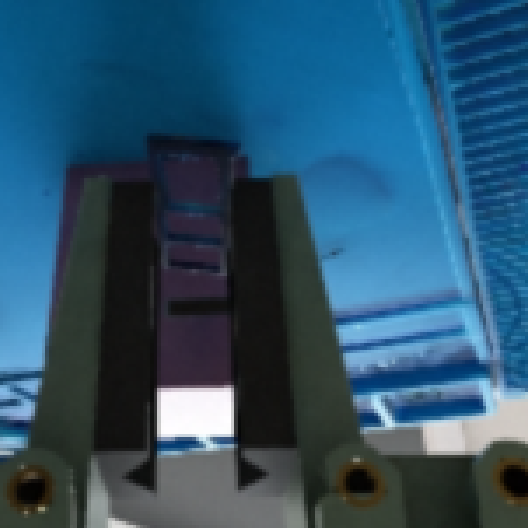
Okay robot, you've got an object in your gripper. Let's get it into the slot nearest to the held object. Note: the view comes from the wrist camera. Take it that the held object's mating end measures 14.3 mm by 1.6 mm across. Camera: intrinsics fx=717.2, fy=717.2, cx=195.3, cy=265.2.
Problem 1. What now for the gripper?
Tilt the object's rear end 3 deg left and 4 deg closer to the camera, pivoting on its leading end. Roll it 9 deg counterclockwise, as seen from its rear end. Shift the object 7 mm farther from the camera. Then push it straight in.

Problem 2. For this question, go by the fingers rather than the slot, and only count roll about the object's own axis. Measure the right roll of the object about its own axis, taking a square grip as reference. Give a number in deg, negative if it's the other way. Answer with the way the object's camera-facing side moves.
-10
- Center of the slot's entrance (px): (203, 306)
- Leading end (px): (195, 268)
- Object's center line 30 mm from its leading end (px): (188, 171)
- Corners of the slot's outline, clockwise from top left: (169, 300), (237, 297), (237, 313), (168, 315)
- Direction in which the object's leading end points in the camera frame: [0.04, 0.56, 0.83]
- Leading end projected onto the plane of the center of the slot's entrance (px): (207, 331)
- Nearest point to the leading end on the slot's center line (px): (191, 240)
